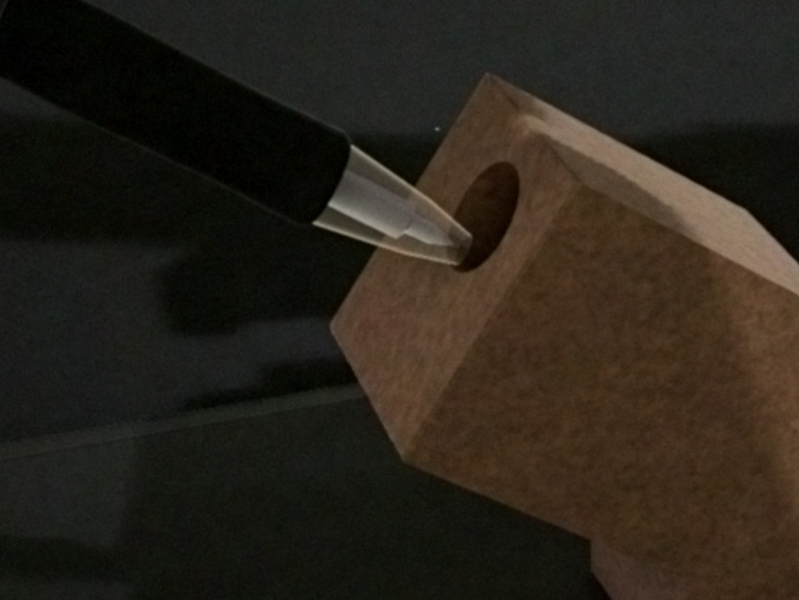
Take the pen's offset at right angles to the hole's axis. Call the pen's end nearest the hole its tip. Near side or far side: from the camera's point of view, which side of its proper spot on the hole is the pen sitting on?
Near side

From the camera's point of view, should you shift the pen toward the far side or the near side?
The far side

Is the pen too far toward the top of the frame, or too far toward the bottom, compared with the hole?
Too far toward the bottom

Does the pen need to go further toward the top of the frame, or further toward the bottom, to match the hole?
Further toward the top

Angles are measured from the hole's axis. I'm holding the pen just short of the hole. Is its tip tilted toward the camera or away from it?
Toward the camera.

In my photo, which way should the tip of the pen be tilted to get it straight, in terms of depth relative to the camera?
Away from the camera

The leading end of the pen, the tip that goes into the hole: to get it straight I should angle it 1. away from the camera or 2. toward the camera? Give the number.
1
